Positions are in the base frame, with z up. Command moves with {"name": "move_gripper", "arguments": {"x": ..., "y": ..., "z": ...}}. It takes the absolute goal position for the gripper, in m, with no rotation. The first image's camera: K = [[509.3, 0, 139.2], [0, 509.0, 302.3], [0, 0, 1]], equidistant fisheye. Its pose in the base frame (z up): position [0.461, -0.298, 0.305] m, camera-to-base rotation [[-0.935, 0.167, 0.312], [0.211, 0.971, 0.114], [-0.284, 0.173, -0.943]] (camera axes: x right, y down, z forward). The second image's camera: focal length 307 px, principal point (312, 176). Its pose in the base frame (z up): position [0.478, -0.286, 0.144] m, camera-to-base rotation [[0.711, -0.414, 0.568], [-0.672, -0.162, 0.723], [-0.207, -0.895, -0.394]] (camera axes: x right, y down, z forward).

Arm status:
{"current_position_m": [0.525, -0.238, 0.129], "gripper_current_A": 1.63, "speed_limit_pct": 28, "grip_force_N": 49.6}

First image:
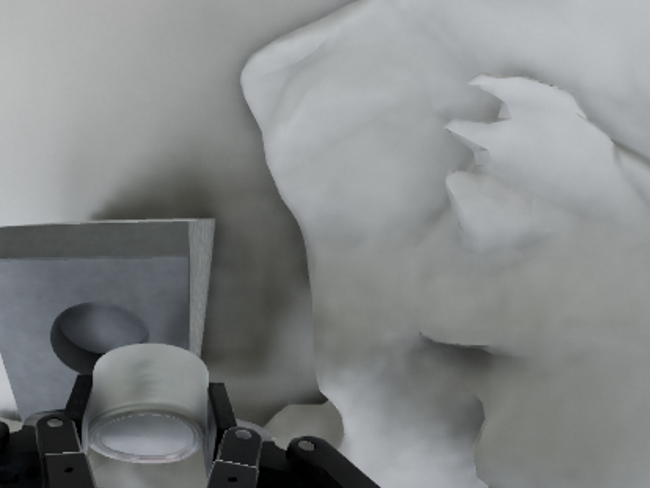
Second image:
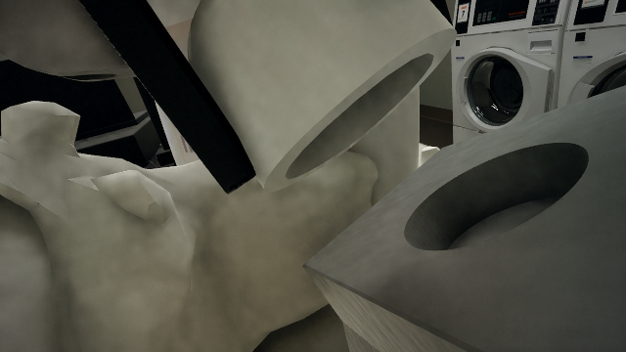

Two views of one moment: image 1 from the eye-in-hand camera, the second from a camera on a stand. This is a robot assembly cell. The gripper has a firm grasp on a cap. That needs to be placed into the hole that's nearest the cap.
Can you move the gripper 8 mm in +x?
{"name": "move_gripper", "arguments": {"x": 0.533, "y": -0.238, "z": 0.129}}
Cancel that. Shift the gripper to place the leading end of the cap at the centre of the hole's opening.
{"name": "move_gripper", "arguments": {"x": 0.554, "y": -0.249, "z": 0.102}}
